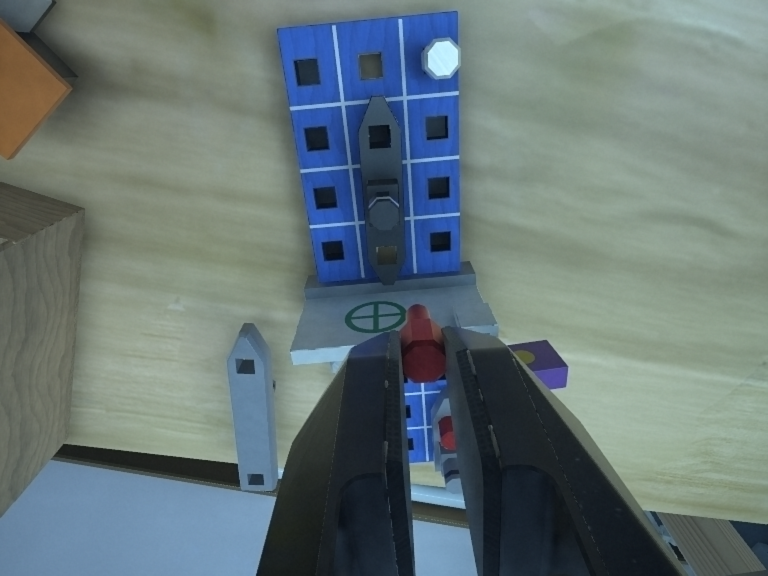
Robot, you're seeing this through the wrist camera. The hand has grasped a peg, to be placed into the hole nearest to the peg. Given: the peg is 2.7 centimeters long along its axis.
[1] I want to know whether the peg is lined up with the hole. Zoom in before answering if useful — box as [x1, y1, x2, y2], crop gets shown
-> [300, 170, 520, 390]
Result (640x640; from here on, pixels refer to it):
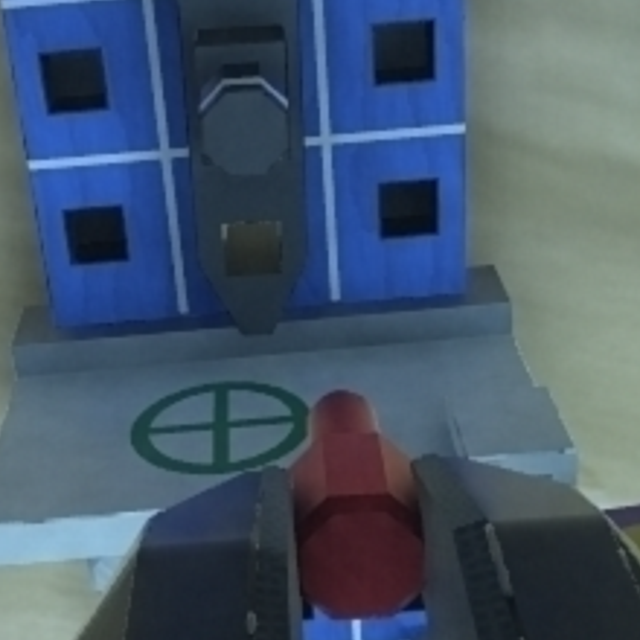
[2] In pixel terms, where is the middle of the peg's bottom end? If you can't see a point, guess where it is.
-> (340, 408)
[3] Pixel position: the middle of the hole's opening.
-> (252, 249)
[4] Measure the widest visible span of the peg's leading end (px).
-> 55 px
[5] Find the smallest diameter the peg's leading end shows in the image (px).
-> 50 px
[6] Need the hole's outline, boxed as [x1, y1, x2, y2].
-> [221, 220, 282, 277]
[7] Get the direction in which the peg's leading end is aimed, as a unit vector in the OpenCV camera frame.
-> [0.01, -0.39, 0.92]
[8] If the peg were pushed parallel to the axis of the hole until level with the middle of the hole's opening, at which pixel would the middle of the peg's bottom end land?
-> (307, 207)
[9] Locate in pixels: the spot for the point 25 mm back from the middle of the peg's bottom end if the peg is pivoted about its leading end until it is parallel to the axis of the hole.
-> (366, 568)
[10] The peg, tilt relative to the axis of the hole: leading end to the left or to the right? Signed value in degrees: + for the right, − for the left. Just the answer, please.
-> 1
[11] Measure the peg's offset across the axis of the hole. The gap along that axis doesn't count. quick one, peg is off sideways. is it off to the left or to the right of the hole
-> to the right
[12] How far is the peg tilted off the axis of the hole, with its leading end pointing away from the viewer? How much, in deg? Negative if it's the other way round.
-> 4
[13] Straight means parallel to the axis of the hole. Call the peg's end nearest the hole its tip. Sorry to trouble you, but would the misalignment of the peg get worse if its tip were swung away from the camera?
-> Yes
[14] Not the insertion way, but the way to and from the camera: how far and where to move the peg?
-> 5.0 mm farther from the camera
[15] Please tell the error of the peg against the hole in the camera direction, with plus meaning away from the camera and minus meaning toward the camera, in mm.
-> -5.0 mm
